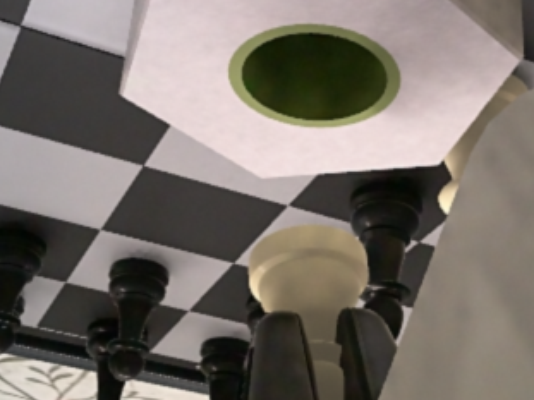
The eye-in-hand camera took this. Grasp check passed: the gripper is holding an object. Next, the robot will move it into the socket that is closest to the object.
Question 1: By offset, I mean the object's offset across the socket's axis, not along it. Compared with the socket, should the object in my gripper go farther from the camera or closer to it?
It should go closer to the camera.
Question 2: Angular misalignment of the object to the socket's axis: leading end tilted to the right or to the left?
Left
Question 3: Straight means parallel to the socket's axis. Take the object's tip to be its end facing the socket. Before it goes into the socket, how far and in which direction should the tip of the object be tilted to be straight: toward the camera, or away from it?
7.6° toward the camera
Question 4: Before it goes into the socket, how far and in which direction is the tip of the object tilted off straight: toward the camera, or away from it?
7.6° away from the camera
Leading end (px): (307, 258)
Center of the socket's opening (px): (314, 79)
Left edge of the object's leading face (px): (248, 259)
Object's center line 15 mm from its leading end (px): (314, 360)
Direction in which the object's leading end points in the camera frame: [-0.08, -0.80, 0.60]
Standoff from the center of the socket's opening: 20 mm
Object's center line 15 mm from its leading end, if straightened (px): (300, 367)
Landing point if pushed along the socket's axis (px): (315, 126)
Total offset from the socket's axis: 11 mm
